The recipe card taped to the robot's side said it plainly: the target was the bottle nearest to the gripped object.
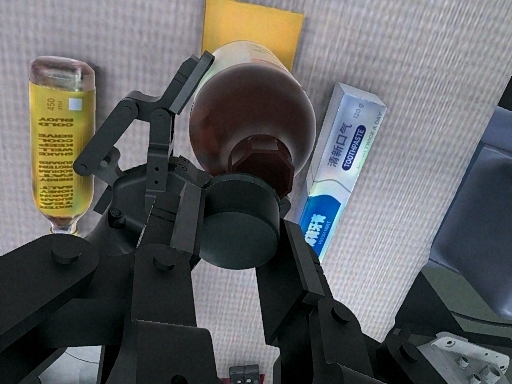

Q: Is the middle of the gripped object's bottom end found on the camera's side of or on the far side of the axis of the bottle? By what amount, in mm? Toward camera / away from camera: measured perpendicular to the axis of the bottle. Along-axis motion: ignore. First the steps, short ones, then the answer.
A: Leading end at [238, 205], bottle at [262, 178]
Gap along the axis ≈ 5.1 mm
Pushed straight on, it lands at [237, 198]
Its miss has a component of 16.5 px away from the camera
Scale that way ≈ 2.45 px/mm
Offset = 16.5 / 2.45 = 6.7 mm
Answer: Far side, 6.7 mm

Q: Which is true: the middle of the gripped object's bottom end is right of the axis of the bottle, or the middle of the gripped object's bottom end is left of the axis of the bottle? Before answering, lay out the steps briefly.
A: Leading end at [238, 205], bottle at [262, 178]
Gap along the axis ≈ 5.1 mm
Pushed straight on, it lands at [237, 198]
Its miss has a component of 27.5 px left
Scale that way ≈ 2.77 px/mm
Offset = 27.5 / 2.77 = 9.9 mm
Answer: Left

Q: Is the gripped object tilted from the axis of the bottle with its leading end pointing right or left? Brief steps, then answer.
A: Leading end at [238, 205]
10 mm back along its center line: [236, 226]
If it were straight, that would be at [239, 220]
The difference has a component of 4.2 px left
At about 3.03 px/mm, that's 4.2 / 3.03 = 1.4 mm
Its rear end leans asin(1.4 / 10) = 8° that way, so its leading end points right
Answer: Right

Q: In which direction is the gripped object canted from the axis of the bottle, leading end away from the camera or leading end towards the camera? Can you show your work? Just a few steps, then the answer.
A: Leading end at [238, 205]
10 mm back along its center line: [236, 226]
If it were straight, that would be at [239, 220]
The difference has a component of 5.3 px away from the camera
At about 2.55 px/mm, that's 5.3 / 2.55 = 2.1 mm
Its rear end leans asin(2.1 / 10) = 12° that way, so its leading end points towards the camera
Answer: Towards
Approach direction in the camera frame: [-0.08, -0.47, 0.88]
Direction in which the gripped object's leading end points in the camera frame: [0.04, -0.65, 0.75]
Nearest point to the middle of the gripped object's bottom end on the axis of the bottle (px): [264, 185]
